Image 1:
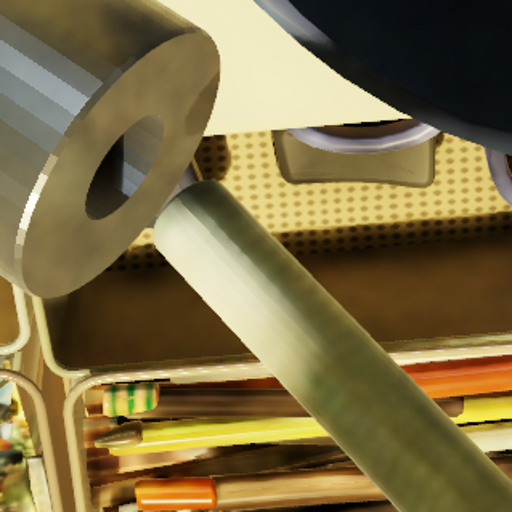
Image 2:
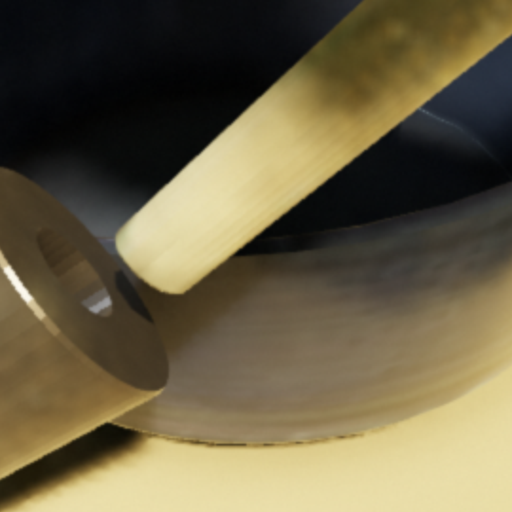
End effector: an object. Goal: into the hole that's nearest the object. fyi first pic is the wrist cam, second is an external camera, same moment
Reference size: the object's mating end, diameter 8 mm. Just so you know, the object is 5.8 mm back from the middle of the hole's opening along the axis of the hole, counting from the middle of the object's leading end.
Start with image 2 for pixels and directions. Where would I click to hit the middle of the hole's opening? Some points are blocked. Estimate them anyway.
[74, 270]

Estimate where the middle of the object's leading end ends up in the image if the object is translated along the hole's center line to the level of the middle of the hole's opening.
[96, 296]

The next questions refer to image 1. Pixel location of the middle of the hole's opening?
[125, 167]

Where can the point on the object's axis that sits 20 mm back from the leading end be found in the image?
[333, 367]

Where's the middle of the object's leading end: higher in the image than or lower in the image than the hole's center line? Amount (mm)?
0.3 mm lower

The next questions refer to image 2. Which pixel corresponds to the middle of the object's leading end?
[148, 262]

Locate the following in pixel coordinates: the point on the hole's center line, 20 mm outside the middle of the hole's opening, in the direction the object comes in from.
[270, 135]

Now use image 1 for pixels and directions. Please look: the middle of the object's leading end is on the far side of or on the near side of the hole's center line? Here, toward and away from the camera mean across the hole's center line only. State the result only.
far side

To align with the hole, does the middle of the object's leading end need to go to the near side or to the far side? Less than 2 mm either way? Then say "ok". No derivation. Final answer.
near side

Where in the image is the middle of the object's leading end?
[186, 212]

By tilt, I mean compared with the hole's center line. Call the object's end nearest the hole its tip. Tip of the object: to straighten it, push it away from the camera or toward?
Toward

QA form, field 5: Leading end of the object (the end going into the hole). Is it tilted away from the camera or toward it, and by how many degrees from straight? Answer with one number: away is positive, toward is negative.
10°

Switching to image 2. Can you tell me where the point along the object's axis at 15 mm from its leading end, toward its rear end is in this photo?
[283, 146]

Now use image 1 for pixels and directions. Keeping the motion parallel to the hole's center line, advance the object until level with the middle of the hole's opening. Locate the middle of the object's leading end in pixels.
[134, 177]

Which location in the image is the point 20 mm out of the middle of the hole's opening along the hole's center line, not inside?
[311, 292]
